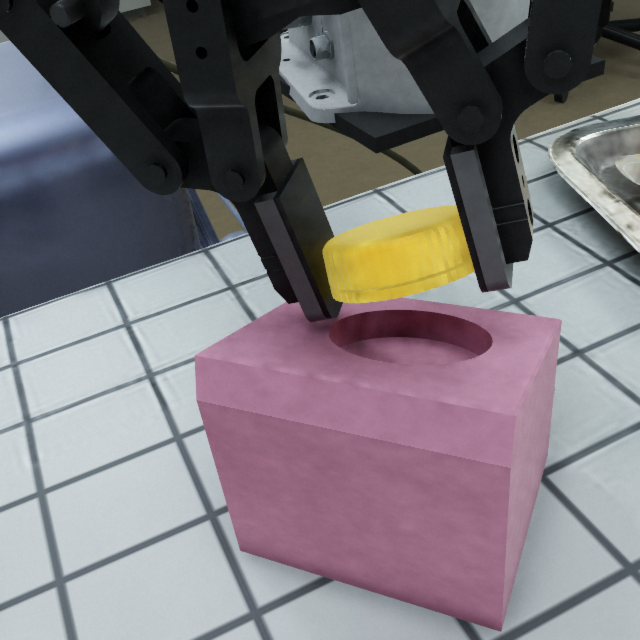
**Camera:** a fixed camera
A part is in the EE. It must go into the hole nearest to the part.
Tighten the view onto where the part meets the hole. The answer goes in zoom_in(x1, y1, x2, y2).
zoom_in(270, 140, 600, 470)
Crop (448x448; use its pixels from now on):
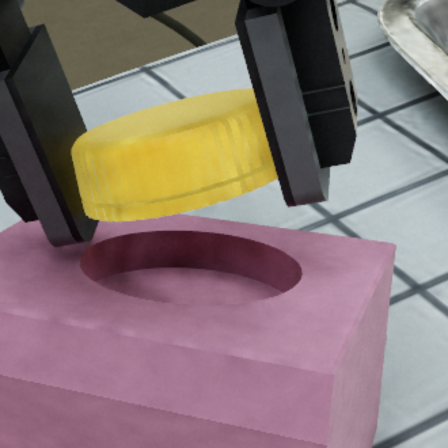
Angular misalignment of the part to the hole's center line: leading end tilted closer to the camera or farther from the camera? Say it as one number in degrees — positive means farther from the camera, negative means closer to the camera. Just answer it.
-2
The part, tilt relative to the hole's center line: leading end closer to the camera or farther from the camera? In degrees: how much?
closer, 2°
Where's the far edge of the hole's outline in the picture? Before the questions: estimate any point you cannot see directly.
(191, 230)
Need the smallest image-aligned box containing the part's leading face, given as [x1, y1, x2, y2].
[85, 154, 293, 222]
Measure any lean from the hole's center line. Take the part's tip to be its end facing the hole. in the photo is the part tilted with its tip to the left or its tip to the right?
right
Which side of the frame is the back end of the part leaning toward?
Left
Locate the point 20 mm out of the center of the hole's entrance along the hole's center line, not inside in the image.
(195, 162)
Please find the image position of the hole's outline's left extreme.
(79, 258)
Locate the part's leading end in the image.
(187, 186)
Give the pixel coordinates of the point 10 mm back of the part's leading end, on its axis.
(174, 135)
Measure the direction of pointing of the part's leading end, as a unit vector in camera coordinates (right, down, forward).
[0.26, 0.94, 0.23]
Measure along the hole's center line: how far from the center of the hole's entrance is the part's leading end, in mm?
15.5 mm
